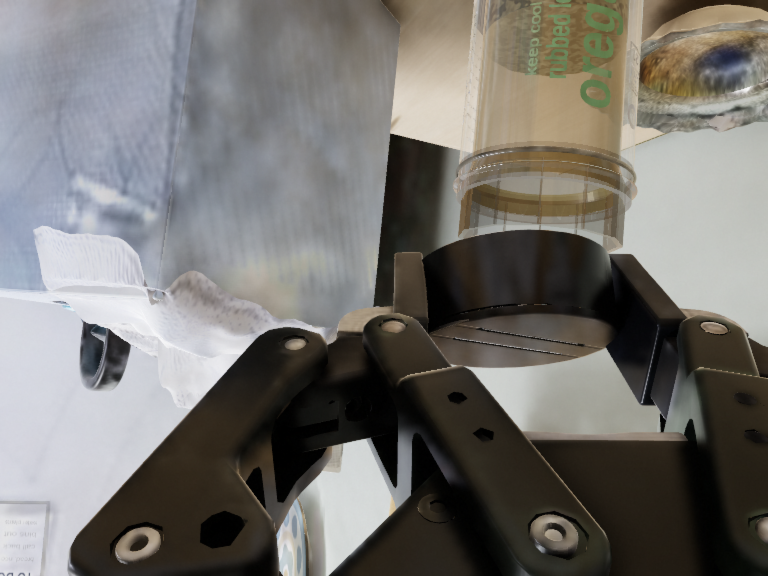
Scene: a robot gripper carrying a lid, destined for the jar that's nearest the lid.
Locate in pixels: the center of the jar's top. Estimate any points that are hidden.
(537, 242)
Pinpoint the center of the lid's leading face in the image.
(509, 271)
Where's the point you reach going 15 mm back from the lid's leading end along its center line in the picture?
(513, 326)
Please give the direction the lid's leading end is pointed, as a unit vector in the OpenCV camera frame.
[-0.01, -0.93, 0.36]
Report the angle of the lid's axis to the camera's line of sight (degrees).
68°
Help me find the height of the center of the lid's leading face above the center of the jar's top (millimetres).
10.1 mm
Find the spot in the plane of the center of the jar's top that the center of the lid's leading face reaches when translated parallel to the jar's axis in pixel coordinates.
(512, 233)
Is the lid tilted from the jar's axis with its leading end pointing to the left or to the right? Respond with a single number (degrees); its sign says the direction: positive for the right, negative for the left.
-9
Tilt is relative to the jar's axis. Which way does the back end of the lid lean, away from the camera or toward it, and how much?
Toward the camera, 13 degrees.
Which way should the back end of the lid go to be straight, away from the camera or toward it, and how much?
Away from the camera, 13 degrees.
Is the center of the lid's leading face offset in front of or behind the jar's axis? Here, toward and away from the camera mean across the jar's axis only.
In front
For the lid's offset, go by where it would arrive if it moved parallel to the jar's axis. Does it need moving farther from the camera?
Yes.
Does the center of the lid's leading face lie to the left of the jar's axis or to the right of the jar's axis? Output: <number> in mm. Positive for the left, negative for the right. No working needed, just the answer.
+6.9
